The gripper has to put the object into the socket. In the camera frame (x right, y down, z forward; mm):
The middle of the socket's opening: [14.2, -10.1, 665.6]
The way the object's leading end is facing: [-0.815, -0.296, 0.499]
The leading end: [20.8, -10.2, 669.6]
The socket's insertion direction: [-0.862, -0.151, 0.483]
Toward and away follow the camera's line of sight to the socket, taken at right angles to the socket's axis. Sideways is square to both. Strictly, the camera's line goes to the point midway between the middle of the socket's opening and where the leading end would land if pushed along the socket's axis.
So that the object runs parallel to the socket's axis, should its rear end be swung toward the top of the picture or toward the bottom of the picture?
Up

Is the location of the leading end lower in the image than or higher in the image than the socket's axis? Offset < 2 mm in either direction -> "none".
none

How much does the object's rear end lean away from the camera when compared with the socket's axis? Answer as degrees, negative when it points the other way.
-1.6

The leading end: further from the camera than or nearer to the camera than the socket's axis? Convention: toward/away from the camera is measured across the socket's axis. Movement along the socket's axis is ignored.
Further
